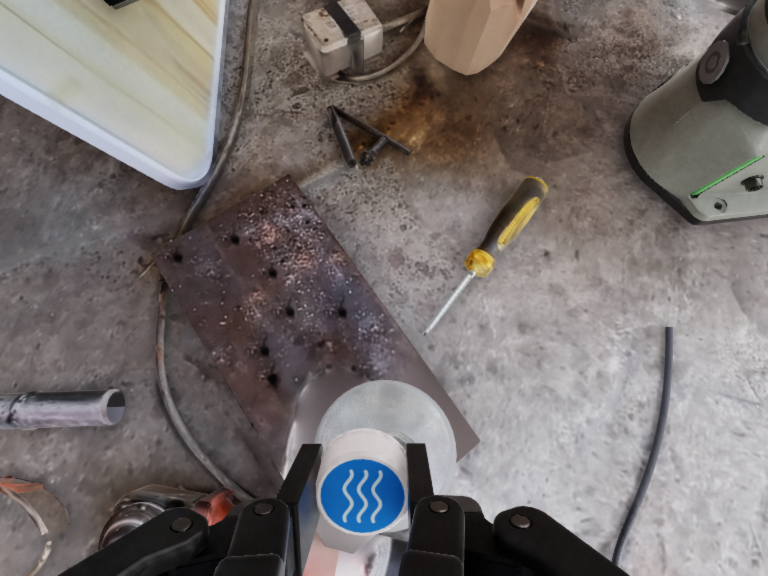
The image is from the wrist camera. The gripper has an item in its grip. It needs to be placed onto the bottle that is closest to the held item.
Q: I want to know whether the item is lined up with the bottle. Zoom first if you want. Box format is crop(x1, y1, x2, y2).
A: crop(260, 386, 450, 576)
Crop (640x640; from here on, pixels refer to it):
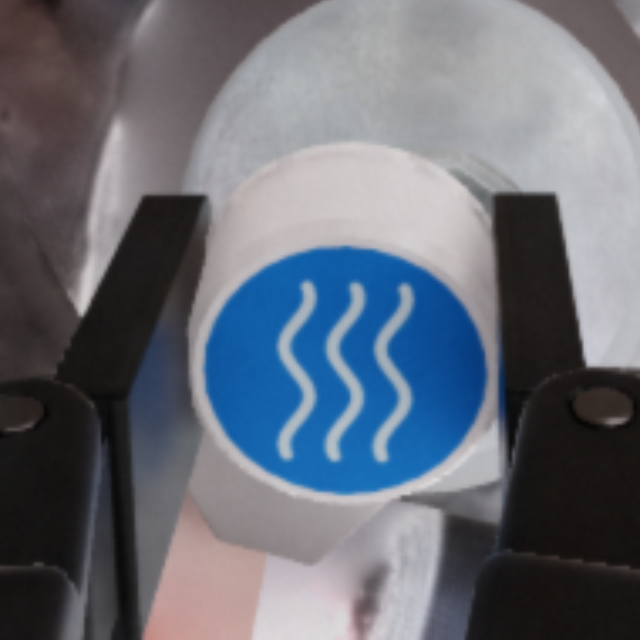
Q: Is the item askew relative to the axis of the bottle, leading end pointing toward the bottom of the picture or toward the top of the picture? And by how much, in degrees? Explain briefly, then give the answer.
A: Leading end at [353, 282]
10 mm back along its center line: [346, 345]
If it were straight, that would be at [351, 296]
The difference has a component of 50.3 px toward the bottom of the picture
At about 11.17 px/mm, that's 50.3 / 11.17 = 4.5 mm
Its back end leans asin(4.5 / 10) = 27° that way, so its leading end points toward the top of the picture
Answer: Up, 27°
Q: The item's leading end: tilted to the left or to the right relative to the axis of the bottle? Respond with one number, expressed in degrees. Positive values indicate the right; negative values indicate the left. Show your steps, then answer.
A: Leading end at [353, 282]
10 mm back along its center line: [346, 345]
If it were straight, that would be at [351, 296]
The difference has a component of 4.4 px to the left
At about 10.38 px/mm, that's 4.4 / 10.38 = 0.4 mm
Its back end leans asin(0.4 / 10) = 2° that way, so its leading end points to the right
Answer: 2
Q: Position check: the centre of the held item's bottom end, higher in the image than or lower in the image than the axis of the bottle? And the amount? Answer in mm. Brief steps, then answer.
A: Leading end at [353, 282], bottle at [439, 278]
Gap along the axis ≈ 10.1 mm
Pushed straight on, it lands at [354, 269]
Its miss has a component of 9.6 px toward the top of the picture
Scale that way ≈ 9.77 px/mm
Offset = 9.6 / 9.77 = 1.0 mm
Answer: Higher, 1.0 mm
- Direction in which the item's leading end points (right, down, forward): [0.02, -0.21, 0.98]
